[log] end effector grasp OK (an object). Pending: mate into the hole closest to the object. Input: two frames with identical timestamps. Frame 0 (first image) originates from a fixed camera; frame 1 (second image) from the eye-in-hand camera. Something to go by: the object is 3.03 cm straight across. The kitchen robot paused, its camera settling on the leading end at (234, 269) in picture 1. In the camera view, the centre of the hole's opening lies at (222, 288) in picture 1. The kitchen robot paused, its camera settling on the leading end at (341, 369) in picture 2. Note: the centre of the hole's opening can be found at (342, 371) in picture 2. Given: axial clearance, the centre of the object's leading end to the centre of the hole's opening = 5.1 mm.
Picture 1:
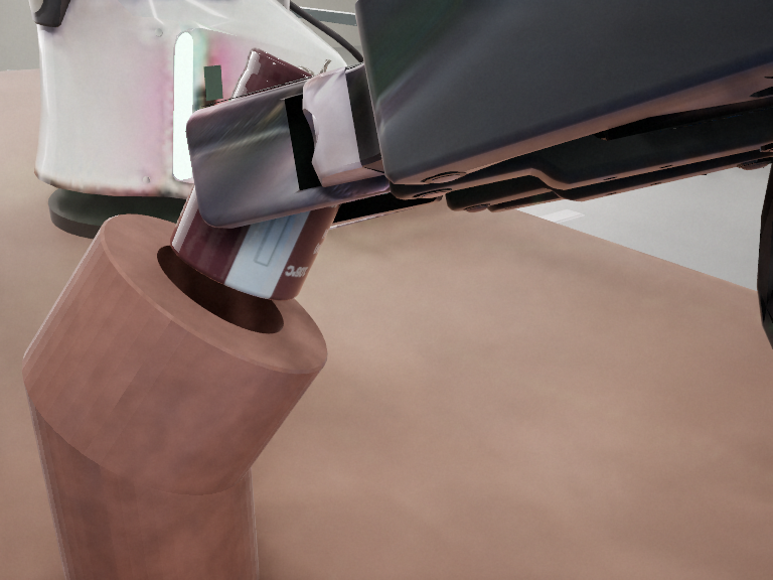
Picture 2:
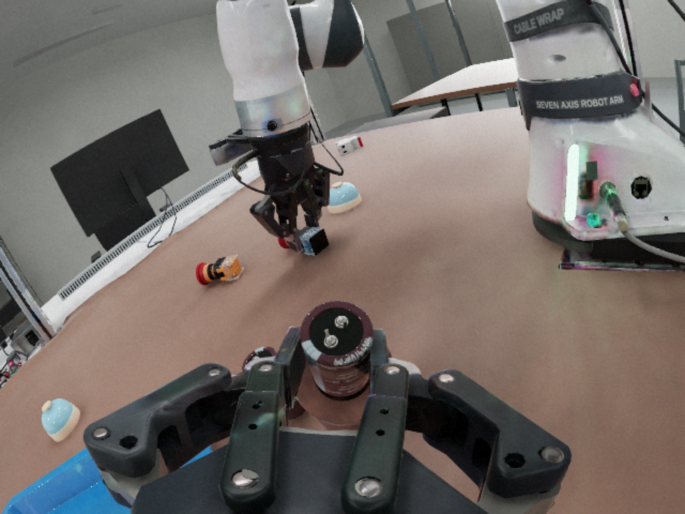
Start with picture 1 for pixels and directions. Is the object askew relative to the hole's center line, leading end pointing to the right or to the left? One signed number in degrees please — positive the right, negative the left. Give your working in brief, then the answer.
Leading end at (234, 269)
30 mm back along its center line: (289, 145)
If it were straight, that would be at (308, 157)
The difference has a component of 22.5 px to the left
At about 4.78 px/mm, that's 22.5 / 4.78 = 4.7 mm
Its tail end leans asin(4.7 / 30) = 9° that way, so its leading end points to the right
So: +9
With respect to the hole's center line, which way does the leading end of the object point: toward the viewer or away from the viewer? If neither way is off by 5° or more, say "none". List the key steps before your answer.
Leading end at (234, 269)
30 mm back along its center line: (289, 145)
If it were straight, that would be at (308, 157)
The difference has a component of 1.0 px away from the viewer
At about 0.67 px/mm, that's 1.0 / 0.67 = 1.5 mm
Its tail end leans asin(1.5 / 30) = 3° that way, so its leading end points toward the viewer
So: none
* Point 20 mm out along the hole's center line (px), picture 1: (271, 215)
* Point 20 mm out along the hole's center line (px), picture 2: (340, 364)
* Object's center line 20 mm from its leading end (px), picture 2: (339, 355)
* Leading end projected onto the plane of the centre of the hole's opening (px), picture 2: (342, 371)
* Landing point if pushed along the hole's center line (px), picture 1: (222, 288)
